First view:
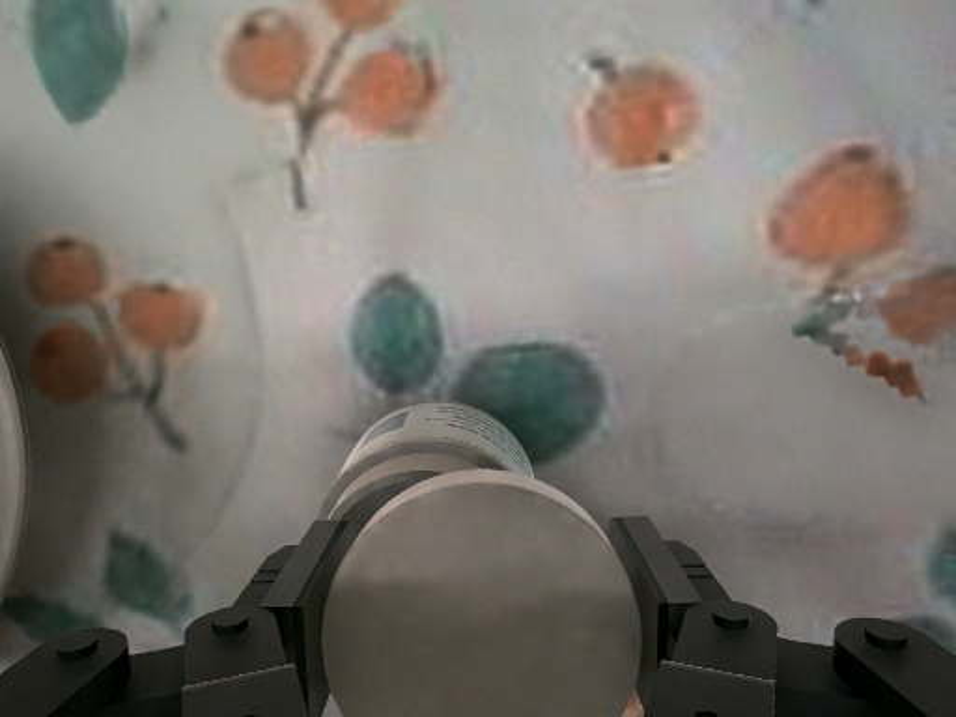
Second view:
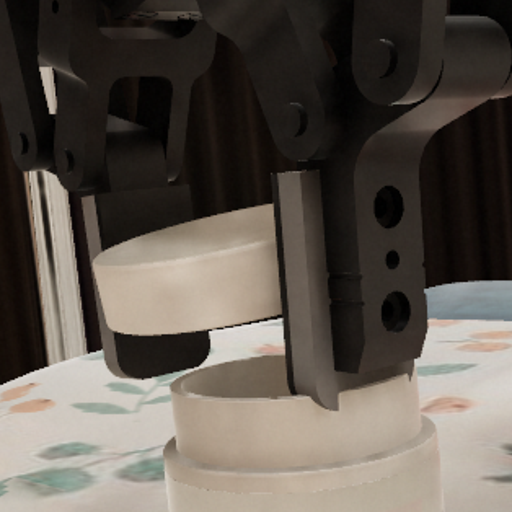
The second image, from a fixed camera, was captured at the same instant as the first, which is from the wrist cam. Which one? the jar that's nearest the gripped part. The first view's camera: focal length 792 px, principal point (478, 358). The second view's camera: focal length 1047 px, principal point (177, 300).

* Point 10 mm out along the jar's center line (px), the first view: (418, 603)
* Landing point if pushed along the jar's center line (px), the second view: (251, 367)
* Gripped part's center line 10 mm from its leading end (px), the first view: (481, 637)
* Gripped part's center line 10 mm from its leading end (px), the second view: (231, 239)
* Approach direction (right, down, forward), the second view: [0.11, 0.99, 0.11]
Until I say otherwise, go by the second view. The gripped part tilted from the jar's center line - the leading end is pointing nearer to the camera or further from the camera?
Further
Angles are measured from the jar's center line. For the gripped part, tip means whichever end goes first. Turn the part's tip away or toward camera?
toward
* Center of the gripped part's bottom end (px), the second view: (243, 292)
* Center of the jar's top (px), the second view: (291, 372)
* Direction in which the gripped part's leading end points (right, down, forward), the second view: [0.22, 0.96, 0.18]
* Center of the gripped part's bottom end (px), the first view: (482, 614)
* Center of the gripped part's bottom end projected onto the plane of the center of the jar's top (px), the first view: (482, 578)
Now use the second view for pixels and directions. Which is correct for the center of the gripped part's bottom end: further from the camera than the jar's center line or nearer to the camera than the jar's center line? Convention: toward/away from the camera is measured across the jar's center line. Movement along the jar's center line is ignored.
Further
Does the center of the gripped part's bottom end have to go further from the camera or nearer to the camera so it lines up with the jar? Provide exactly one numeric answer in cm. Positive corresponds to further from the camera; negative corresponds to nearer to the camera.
-0.89
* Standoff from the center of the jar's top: 1.39 cm
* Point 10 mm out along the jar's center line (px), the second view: (285, 316)
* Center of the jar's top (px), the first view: (423, 578)
